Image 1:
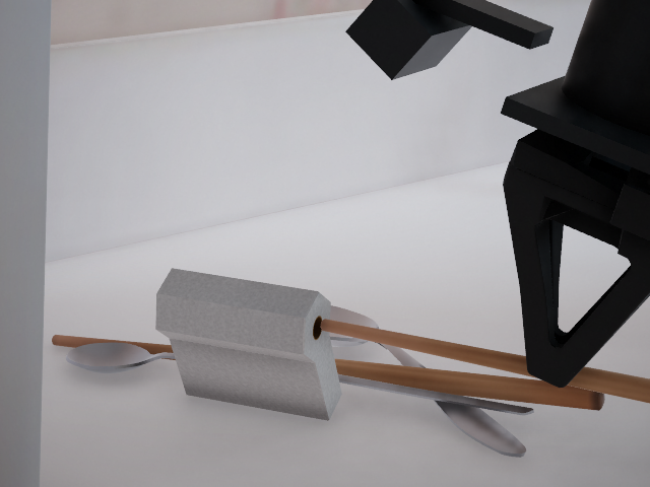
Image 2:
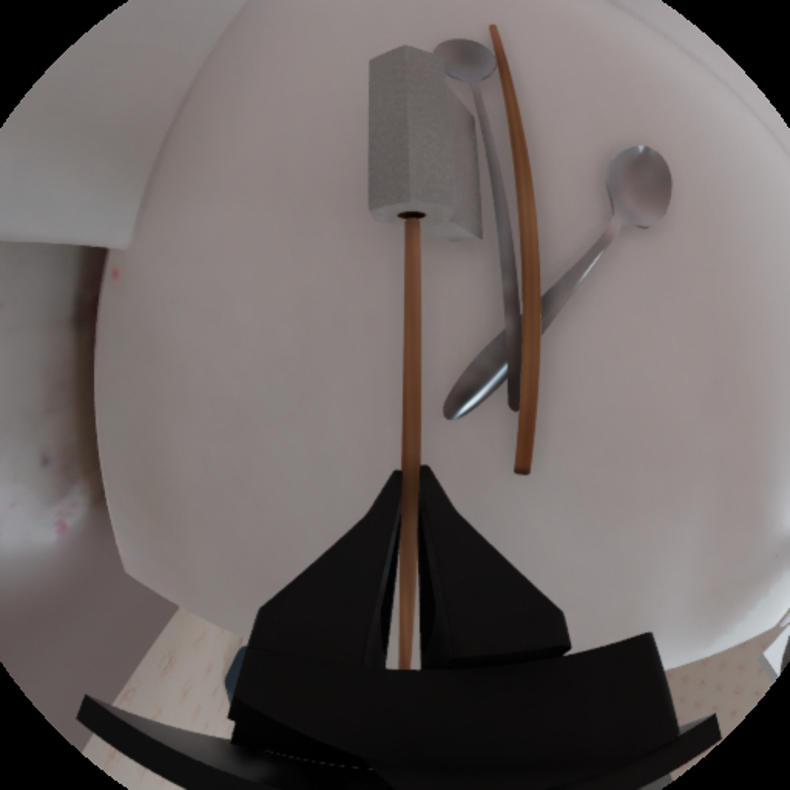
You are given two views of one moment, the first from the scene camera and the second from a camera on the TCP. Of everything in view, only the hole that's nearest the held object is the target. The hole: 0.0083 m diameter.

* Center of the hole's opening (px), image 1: (317, 327)
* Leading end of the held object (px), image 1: (322, 324)
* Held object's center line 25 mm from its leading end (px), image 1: (384, 337)
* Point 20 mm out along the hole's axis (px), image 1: (367, 336)
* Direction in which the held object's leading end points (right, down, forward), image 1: [-0.91, -0.17, 0.37]
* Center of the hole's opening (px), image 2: (411, 215)
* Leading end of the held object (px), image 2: (412, 219)
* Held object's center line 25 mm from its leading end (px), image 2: (412, 299)
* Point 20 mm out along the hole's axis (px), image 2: (412, 277)
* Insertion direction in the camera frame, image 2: [-0.01, -0.97, -0.25]
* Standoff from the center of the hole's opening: 1.7 mm
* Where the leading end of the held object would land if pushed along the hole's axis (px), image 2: (412, 214)
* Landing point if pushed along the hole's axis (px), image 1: (318, 323)

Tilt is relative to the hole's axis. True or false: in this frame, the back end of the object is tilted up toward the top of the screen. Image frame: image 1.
False

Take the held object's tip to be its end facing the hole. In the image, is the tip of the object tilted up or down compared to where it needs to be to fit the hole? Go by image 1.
up
